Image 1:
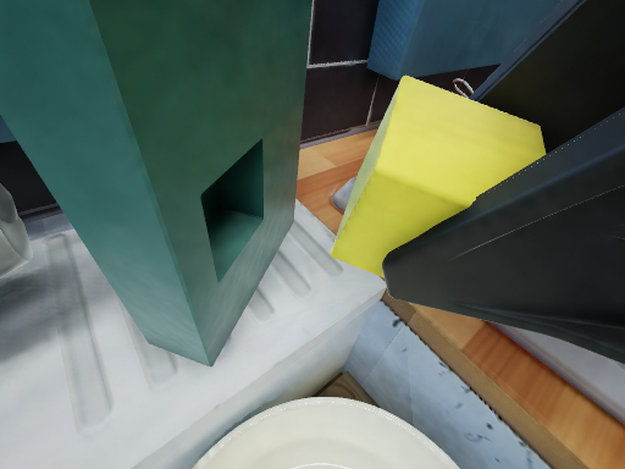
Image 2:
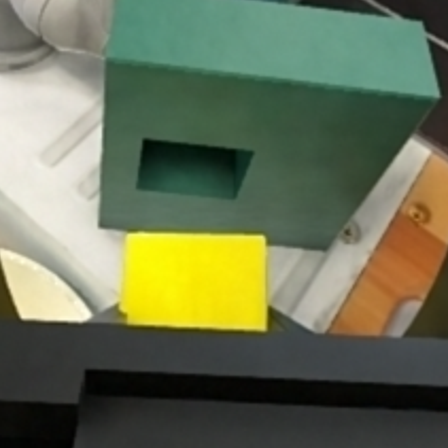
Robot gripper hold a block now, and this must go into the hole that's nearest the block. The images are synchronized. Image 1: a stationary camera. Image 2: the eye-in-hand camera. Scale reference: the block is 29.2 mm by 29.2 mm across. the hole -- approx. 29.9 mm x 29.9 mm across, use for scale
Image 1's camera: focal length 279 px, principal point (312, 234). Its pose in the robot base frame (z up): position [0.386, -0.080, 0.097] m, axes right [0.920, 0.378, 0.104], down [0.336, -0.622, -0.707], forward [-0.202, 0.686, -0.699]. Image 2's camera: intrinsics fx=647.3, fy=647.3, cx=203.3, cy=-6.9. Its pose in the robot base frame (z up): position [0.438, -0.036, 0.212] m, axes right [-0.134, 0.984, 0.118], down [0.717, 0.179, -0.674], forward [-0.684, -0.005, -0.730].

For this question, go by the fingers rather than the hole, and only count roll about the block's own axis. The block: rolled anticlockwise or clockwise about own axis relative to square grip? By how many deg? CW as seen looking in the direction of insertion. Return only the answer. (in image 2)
Anticlockwise, 7 degrees
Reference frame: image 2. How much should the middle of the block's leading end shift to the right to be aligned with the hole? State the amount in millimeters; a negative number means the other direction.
-3.6
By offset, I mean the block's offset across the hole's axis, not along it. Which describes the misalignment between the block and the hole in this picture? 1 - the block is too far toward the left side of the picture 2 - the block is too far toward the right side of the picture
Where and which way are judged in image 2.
2
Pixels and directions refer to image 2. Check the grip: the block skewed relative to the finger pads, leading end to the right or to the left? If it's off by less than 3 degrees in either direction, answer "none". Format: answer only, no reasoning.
none
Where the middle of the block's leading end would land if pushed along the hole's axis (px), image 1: (237, 140)
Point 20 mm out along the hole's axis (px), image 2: (187, 241)
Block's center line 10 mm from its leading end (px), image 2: (200, 298)
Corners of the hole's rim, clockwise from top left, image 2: (142, 138), (255, 150), (235, 200), (135, 189)
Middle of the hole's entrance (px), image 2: (192, 171)
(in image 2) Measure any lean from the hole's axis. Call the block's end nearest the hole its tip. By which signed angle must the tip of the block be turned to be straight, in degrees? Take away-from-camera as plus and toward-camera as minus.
+9°
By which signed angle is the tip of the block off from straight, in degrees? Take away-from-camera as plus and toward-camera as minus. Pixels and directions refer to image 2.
-9°
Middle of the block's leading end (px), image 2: (201, 250)
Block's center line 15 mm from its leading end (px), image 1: (428, 196)
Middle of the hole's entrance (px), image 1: (240, 210)
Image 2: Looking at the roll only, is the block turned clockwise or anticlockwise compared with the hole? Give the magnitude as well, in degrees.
Anticlockwise, 13 degrees
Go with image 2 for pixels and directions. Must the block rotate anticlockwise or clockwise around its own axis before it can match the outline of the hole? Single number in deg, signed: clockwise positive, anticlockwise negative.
13
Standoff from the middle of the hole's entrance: 29.7 mm
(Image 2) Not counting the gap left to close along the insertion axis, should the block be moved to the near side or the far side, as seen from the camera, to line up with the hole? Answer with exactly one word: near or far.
far
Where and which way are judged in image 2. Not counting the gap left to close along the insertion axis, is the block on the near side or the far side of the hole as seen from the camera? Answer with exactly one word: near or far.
near
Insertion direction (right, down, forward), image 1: [-0.95, -0.28, 0.14]
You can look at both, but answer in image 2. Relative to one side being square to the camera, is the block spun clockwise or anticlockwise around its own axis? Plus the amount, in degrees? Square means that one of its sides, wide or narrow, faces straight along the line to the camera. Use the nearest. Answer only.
Anticlockwise, 6 degrees
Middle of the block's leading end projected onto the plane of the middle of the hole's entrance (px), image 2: (207, 135)
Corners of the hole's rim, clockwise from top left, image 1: (200, 195), (262, 137), (263, 219), (218, 284)
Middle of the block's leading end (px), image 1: (363, 171)
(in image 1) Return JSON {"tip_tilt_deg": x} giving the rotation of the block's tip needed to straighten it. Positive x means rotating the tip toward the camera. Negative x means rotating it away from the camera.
{"tip_tilt_deg": -6}
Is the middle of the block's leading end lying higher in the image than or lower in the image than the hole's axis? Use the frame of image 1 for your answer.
Higher
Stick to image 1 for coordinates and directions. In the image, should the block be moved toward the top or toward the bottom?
Bottom
